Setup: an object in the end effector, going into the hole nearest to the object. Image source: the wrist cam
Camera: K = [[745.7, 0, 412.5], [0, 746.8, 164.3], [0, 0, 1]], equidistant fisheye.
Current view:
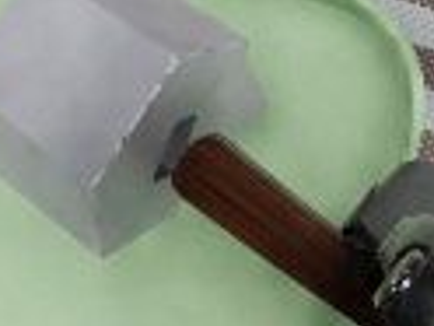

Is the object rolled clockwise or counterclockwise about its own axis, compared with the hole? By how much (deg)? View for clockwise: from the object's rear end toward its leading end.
Clockwise, 9°
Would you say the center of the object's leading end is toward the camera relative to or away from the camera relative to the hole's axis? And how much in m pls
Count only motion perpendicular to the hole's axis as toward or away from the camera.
Can't tell exactly from this view: somewhere between 0.0040 m toward and 0.0060 m away. I'd look again from closer, or from another side.
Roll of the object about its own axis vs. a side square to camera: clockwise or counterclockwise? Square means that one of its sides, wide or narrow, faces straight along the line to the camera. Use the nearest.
Counterclockwise
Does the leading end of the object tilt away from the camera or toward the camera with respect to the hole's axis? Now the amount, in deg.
Toward, 12°
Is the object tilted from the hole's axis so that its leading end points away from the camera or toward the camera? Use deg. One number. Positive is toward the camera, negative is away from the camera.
12
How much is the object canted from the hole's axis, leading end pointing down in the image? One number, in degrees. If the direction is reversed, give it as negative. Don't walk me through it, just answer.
-4
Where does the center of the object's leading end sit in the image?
(186, 154)
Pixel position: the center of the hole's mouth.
(174, 149)
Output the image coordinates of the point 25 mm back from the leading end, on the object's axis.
(272, 221)
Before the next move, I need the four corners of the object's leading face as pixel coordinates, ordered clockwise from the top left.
(196, 135), (207, 128), (177, 172), (165, 181)
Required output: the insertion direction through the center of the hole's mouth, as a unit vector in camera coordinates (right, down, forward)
[-0.84, -0.53, 0.08]
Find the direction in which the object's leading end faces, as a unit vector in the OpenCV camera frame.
[-0.79, -0.61, -0.12]
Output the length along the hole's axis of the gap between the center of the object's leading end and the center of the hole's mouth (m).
0.0034 m
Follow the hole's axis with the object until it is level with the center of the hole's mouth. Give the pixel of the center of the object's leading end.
(175, 146)
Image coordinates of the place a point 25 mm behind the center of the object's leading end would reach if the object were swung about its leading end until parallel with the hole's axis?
(275, 214)
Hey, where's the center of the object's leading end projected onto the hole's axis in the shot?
(186, 156)
